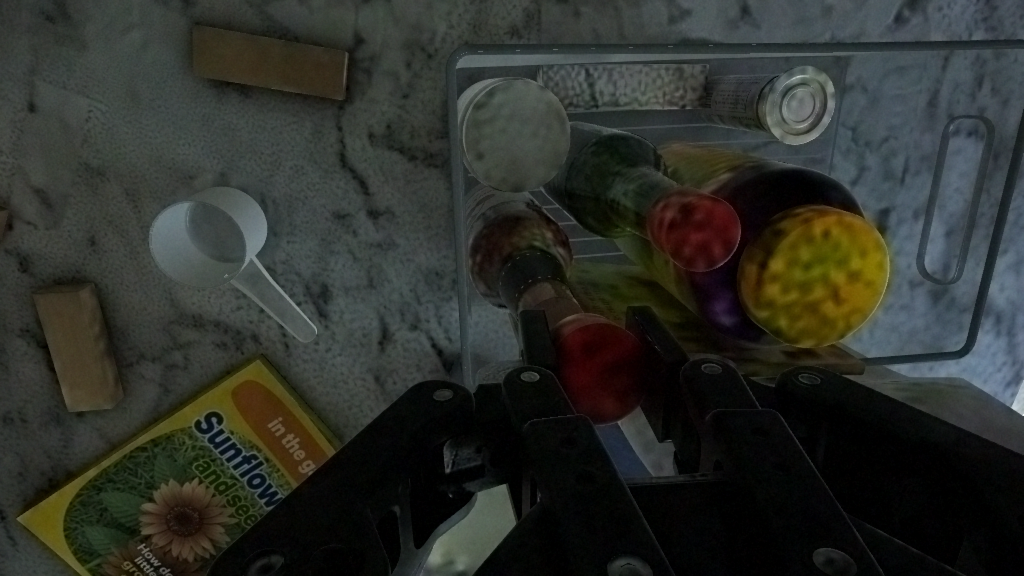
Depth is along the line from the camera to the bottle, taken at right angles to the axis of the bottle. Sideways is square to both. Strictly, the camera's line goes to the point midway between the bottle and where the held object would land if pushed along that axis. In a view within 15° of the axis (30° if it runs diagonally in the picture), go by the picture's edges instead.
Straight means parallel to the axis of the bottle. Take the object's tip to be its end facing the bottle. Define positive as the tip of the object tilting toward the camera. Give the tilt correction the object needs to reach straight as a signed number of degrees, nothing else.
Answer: 16
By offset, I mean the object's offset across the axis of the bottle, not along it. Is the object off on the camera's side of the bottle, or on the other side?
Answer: the camera's side
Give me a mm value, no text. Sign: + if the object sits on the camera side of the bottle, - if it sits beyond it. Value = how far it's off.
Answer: 3.3
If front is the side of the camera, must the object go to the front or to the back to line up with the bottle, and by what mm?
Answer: To the back, 3.3 mm.
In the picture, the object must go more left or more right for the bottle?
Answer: More left
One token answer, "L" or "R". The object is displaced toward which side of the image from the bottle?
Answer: R
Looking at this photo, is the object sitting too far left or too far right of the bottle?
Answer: It's sitting too far right.
